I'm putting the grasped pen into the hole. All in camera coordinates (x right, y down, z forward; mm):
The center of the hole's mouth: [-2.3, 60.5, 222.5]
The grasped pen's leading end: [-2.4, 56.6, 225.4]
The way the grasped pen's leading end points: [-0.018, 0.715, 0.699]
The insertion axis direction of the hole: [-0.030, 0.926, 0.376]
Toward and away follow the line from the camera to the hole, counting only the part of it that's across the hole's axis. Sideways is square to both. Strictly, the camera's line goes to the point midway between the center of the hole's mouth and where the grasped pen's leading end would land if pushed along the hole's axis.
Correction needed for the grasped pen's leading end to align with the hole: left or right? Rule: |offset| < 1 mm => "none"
none
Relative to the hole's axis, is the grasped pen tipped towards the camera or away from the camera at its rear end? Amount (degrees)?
22° towards
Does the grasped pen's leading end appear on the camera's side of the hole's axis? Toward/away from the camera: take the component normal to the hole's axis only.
No
